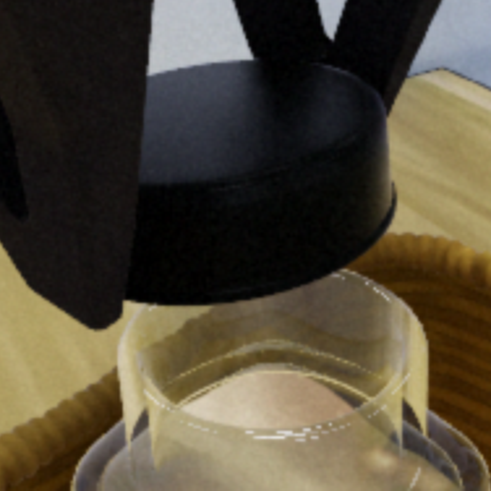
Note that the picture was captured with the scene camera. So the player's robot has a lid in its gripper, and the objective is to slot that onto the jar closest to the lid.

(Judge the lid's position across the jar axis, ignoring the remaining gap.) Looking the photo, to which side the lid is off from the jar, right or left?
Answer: Left
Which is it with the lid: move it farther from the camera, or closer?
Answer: Move it closer to the camera, 9.8 mm.
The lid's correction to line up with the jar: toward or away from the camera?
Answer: Toward
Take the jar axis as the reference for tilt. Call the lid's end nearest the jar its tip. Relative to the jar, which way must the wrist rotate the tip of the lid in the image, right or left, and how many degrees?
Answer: Left, 4 degrees
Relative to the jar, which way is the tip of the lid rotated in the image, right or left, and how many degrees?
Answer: Right, 4 degrees
